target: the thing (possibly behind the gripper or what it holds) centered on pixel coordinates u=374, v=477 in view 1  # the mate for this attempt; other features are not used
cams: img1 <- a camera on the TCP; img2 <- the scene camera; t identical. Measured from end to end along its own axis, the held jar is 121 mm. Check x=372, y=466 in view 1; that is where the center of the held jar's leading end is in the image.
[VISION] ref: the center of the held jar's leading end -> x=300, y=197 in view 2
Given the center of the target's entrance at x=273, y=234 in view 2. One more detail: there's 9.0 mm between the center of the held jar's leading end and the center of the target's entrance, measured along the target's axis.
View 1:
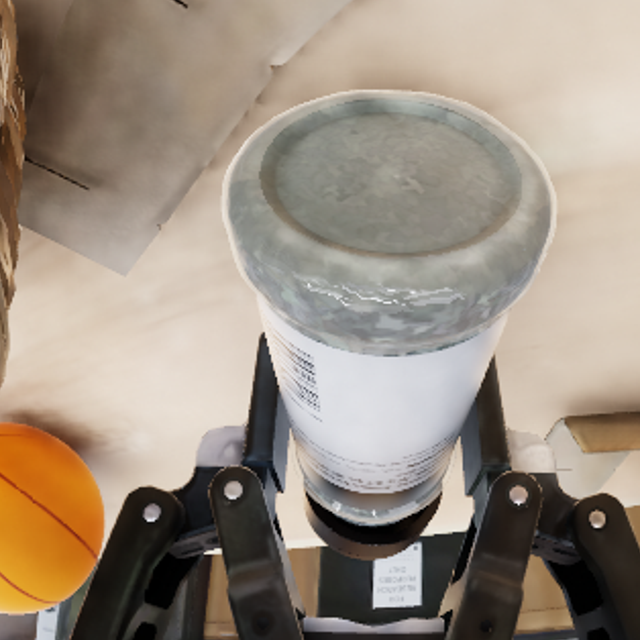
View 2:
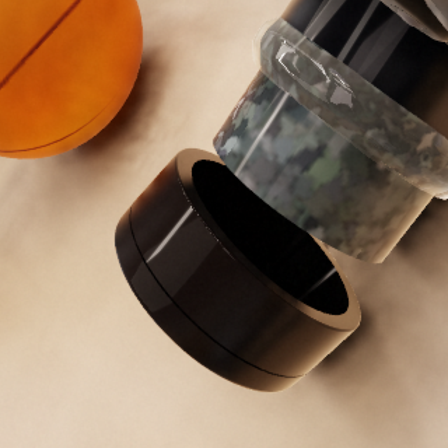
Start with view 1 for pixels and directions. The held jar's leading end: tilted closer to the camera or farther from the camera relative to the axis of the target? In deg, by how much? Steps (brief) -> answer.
If it were straight, the held jar would be seen about 27° from end-on
It's seen about 20° from end-on
Its back end leans 27 - 20 = 7° closer to the camera, so its leading end points farther from the camera
Final answer: 7° farther
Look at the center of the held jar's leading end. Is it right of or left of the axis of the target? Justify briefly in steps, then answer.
Leading end at x=372, y=466, target at x=374, y=477
Gap along the axis ≈ 9.0 mm
Pushed straight in, it lands at x=368, y=477
Its miss has a component of 5.3 px left
Scale that way ≈ 2.86 px/mm
Offset = 5.3 / 2.86 = 1.9 mm
Final answer: Left
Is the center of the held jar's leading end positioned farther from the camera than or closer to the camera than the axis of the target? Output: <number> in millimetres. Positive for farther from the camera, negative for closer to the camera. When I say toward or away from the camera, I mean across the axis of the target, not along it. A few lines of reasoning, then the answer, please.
View 1: leading end at x=372, y=466, target at x=374, y=477
View 2: leading end at x=300, y=197, target at x=273, y=234
Let g be the gap along the axis, d the offset away from view 1's camera, and s the offset to the right in view 1
s ≈ -1.9 mm
In view 1 it looks 3.4 mm out along the axis: 0.44 g + 0.9 d + 0.01 s = 3.4
In view 2 it looks 9.0 mm out along the axis: 0.96 g + 0.13 d - 0.26 s = 9.0
Solving: g = 8.9 mm, d = -0.6 mm
Final answer: -0.6
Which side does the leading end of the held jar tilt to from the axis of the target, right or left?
Right
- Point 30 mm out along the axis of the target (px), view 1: x=387, y=436
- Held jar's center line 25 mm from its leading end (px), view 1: x=374, y=436
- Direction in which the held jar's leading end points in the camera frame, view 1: [-0.04, 0.41, 0.91]
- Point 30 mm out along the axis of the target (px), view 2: x=380, y=126
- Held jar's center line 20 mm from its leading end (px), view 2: x=359, y=114
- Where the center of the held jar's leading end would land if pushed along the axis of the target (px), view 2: x=270, y=227
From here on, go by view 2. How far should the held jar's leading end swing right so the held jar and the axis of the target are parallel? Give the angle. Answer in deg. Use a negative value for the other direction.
-9
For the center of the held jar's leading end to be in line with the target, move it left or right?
Right
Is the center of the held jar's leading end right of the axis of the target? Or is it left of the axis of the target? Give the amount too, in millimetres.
1.4 mm left
